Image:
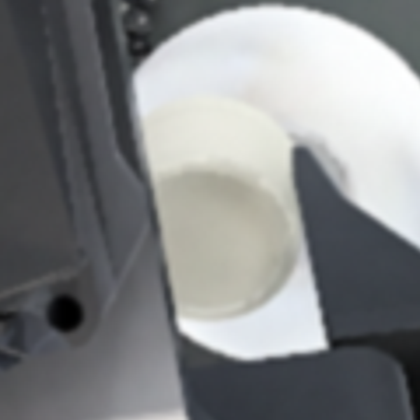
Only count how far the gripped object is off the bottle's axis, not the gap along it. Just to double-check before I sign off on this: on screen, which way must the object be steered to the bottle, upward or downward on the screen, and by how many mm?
Downward, 5.4 mm
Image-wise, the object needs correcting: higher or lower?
Lower
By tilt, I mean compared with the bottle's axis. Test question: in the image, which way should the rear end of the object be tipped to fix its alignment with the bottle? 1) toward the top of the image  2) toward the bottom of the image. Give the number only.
1
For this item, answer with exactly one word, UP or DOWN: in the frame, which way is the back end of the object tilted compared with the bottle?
DOWN
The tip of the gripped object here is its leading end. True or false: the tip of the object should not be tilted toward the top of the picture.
True
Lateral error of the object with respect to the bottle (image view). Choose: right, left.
Left
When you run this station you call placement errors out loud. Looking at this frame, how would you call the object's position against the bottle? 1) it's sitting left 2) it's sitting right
1
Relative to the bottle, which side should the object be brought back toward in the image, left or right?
Right
